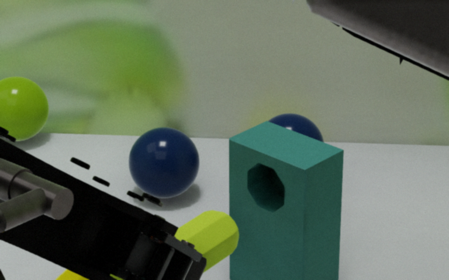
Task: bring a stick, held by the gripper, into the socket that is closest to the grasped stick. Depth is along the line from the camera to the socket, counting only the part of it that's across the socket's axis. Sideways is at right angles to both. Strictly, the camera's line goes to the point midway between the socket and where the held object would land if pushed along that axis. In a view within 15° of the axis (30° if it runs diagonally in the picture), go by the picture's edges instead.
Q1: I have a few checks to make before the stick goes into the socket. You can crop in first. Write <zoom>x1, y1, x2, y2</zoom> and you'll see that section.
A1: <zoom>130, 80, 330, 280</zoom>
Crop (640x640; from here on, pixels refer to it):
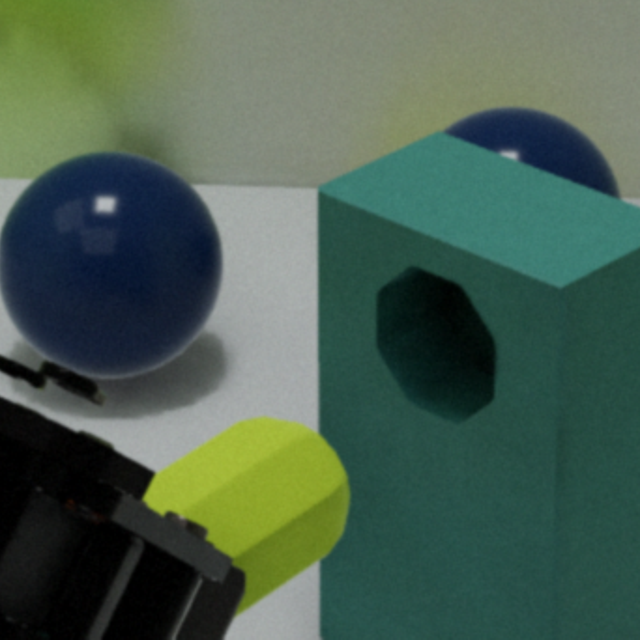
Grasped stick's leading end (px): (306, 473)
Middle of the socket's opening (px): (435, 345)
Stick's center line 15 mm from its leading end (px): (224, 527)
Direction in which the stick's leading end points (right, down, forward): [0.64, -0.37, 0.68]
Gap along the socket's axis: 28.1 mm
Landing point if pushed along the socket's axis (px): (462, 390)
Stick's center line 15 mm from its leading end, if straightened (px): (217, 520)

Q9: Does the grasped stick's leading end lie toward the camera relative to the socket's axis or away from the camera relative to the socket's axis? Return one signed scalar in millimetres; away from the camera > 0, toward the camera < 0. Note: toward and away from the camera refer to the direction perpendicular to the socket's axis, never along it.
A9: -0.5

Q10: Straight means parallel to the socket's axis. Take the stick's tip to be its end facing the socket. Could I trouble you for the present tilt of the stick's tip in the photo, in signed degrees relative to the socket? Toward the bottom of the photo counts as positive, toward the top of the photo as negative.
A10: -4.1°

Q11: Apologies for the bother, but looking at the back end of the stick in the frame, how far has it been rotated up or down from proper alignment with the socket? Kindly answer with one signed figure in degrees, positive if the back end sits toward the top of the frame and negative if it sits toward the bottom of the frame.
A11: -4.1°

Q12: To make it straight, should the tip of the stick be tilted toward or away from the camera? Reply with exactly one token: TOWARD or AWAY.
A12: TOWARD

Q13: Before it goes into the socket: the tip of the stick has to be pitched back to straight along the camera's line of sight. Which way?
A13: Toward the lens
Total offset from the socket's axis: 6.6 mm
